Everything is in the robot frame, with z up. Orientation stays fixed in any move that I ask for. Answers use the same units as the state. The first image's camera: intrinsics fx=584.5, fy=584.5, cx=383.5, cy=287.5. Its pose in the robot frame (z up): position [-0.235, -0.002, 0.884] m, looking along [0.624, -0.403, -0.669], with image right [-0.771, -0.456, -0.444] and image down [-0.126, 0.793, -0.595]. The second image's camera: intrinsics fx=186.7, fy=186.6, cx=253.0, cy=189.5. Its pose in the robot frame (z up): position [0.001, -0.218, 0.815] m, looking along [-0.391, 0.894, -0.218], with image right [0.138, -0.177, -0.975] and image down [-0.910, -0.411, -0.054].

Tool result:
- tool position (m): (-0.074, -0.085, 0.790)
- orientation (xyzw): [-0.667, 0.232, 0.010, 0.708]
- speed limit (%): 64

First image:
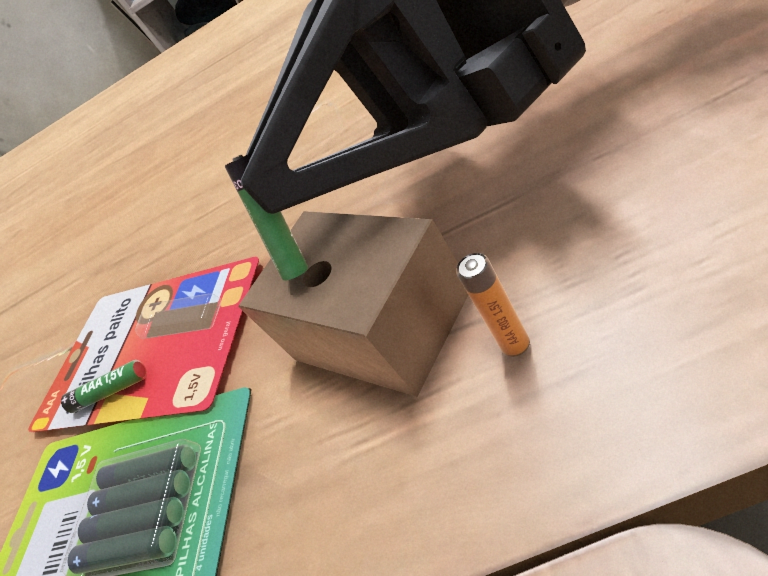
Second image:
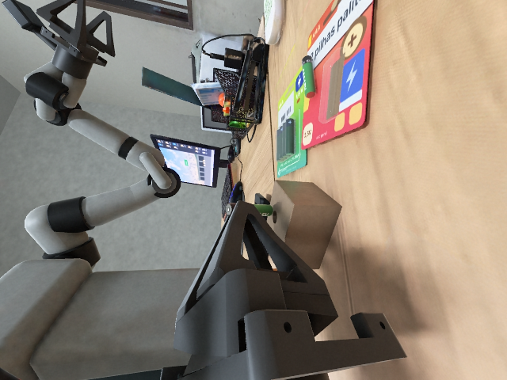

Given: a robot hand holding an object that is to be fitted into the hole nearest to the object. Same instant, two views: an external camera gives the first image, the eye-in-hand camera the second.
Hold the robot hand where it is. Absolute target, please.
(-0.074, -0.085, 0.790)
